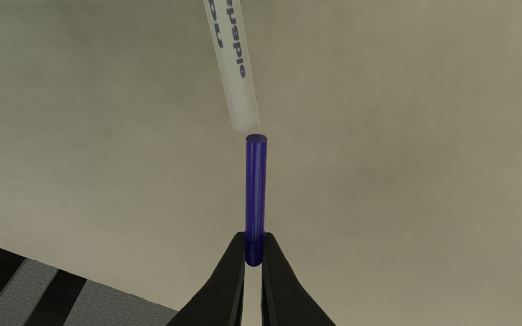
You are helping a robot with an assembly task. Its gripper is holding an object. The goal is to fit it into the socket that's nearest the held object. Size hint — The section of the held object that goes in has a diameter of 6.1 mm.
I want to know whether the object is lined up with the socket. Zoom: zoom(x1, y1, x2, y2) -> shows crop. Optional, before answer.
zoom(170, 90, 320, 240)
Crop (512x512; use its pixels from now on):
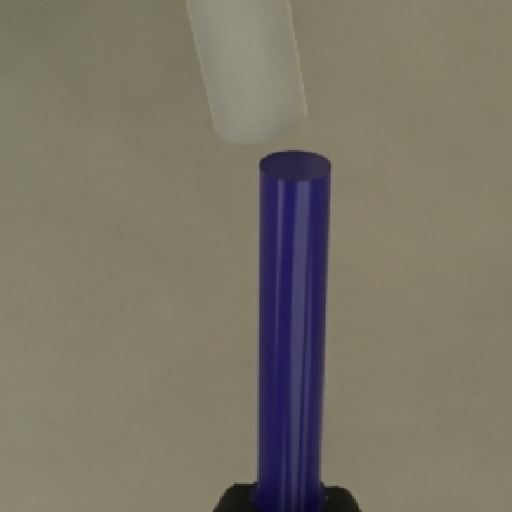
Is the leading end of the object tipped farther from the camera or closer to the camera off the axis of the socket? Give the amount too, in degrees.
4° farther
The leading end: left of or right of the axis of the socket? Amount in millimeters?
2.1 mm right
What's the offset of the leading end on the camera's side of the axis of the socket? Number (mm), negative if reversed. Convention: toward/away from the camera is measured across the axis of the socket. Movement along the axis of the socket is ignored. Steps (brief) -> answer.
Leading end at (295, 165), socket at (261, 119)
Gap along the axis ≈ 1.2 mm
Pushed straight in, it lands at (293, 152)
Its miss has a component of 38.2 px closer to the camera
Scale that way ≈ 5.68 px/mm
Offset = 38.2 / 5.68 = 6.7 mm
Answer: 6.7
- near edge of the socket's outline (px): (264, 138)
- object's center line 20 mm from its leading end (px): (291, 362)
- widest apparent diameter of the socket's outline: 78 px
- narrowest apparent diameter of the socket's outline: 36 px
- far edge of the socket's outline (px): (258, 102)
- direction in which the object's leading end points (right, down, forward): [0.03, -0.86, -0.50]
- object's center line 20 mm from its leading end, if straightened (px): (328, 347)
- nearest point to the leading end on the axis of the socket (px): (263, 132)
